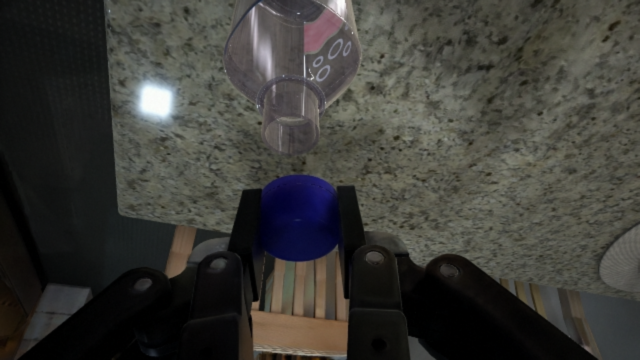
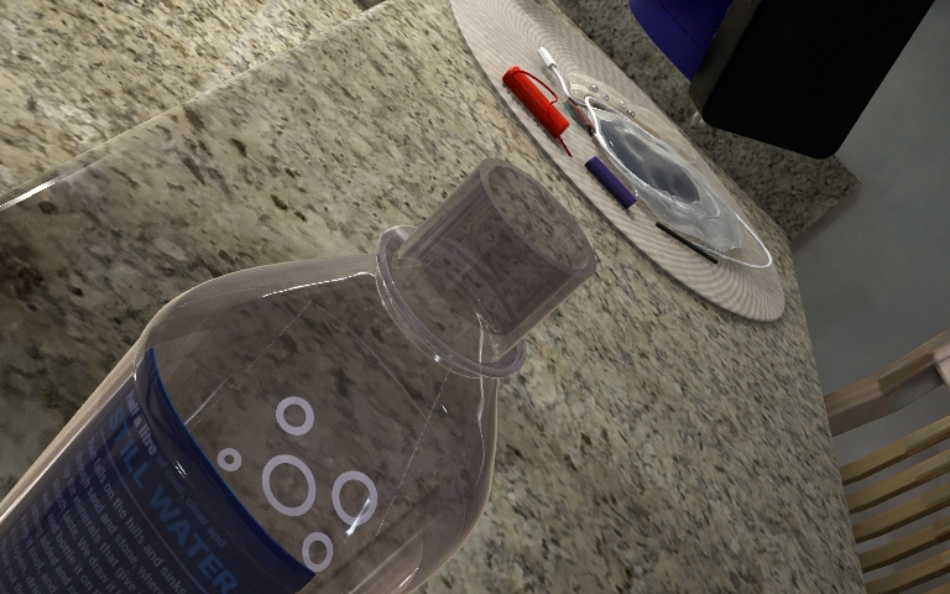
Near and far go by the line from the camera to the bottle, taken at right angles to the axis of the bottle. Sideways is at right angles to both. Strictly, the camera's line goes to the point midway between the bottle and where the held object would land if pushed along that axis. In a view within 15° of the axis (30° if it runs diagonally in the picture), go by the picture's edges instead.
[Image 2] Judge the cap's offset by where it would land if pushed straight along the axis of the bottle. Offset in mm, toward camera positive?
-4.6 mm
